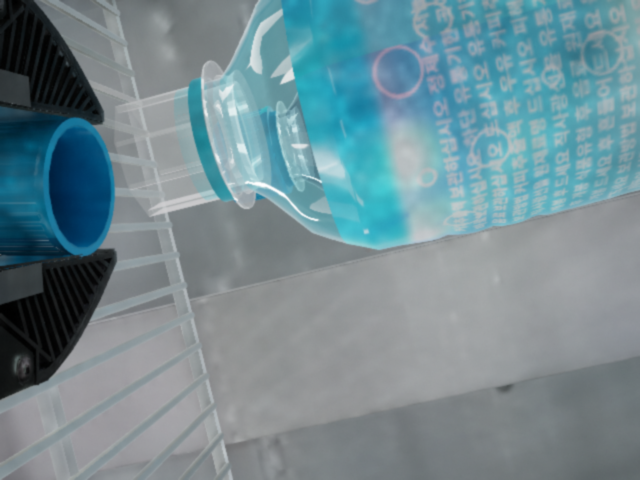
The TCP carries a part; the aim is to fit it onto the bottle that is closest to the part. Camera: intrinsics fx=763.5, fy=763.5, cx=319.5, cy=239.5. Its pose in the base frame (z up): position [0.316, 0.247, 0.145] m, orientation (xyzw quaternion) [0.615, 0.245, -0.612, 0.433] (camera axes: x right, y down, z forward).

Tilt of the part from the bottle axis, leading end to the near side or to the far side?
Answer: Near side
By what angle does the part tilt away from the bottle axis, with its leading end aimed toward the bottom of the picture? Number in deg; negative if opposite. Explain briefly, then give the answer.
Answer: Leading end at (82,187)
20 mm back along its center line: (4,190)
If it were straight, that would be at (2,208)
The difference has a component of 17.2 px toward the top of the picture
At about 4.37 px/mm, that's 17.2 / 4.37 = 3.9 mm
Its tail end leans asin(3.9 / 20) = 11° that way, so its leading end points toward the bottom of the picture
Final answer: 11
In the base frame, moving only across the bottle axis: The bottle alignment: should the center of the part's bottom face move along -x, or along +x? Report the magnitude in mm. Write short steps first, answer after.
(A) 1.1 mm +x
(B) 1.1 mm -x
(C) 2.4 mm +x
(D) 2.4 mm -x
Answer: Move toward the bottom of the picture ≈ -2.7 mm, along [0.75, -0.67, 0.00]
Move to the far side ≈ -4.6 mm, along [-0.67, -0.75, 0.00]
x: -2.7 × 0.75 + -4.6 × -0.67 = 1.1 mm
Final answer: A
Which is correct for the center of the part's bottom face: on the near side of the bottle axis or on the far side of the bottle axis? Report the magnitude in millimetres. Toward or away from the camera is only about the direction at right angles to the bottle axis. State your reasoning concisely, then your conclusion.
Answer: Leading end at (82,187), bottle at (139,159)
Gap along the axis ≈ 16.2 mm
Pushed straight on, it lands at (149,170)
Its miss has a component of 6.7 px to the far side
Scale that way ≈ 1.44 px/mm
Offset = 6.7 / 1.44 = 4.7 mm
Final answer: 4.7 mm to the far side
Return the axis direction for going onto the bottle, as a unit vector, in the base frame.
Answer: [0.00, 0.00, -1.00]
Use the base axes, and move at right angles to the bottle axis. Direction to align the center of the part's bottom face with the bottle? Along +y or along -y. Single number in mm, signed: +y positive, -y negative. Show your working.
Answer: Move toward the bottom of the picture ≈ -2.7 mm, along [0.75, -0.67, 0.00]
Move to the far side ≈ -4.6 mm, along [-0.67, -0.75, 0.00]
y: -2.7 × -0.67 + -4.6 × -0.75 = 5.3 mm
Final answer: 5.3
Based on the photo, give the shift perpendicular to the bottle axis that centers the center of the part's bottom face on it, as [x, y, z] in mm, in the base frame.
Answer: [1.1, 5.3, 0.0]
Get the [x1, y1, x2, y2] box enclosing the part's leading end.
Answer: [44, 117, 114, 256]
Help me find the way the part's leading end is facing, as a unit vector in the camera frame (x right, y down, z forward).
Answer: [0.98, -0.02, -0.20]
